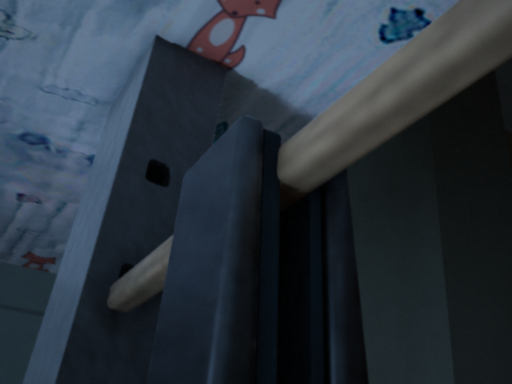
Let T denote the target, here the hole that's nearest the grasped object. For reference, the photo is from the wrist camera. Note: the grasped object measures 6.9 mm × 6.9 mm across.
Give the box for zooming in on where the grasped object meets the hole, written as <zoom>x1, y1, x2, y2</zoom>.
<zoom>60, 240, 190, 370</zoom>
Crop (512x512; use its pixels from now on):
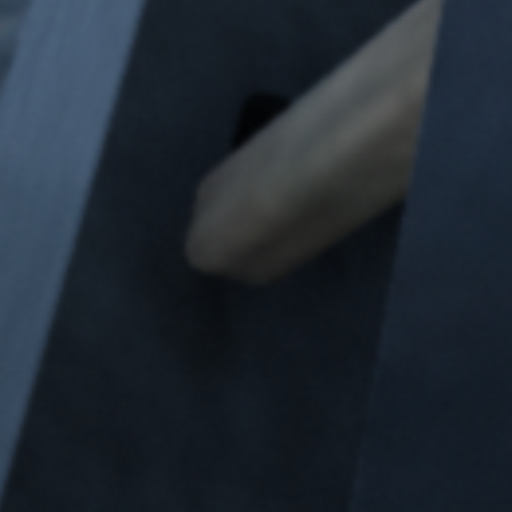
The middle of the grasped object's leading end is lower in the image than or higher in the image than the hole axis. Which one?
Lower
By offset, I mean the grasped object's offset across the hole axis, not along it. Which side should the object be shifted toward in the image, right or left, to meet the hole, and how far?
Right, 3.7 mm
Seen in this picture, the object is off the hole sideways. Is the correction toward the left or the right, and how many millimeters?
Toward the right, 3.7 mm
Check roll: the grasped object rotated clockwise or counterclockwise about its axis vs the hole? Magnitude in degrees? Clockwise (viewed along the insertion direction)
2 degrees counterclockwise
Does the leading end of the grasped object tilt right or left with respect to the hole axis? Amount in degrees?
0 degrees
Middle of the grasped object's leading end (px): [231, 236]
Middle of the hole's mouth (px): [286, 154]
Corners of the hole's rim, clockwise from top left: [247, 85], [351, 118], [326, 223], [219, 191]
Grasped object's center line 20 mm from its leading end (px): [334, 160]
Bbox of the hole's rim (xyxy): [219, 85, 351, 223]
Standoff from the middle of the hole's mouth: 1.5 mm
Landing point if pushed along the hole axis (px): [224, 241]
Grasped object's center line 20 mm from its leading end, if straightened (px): [336, 161]
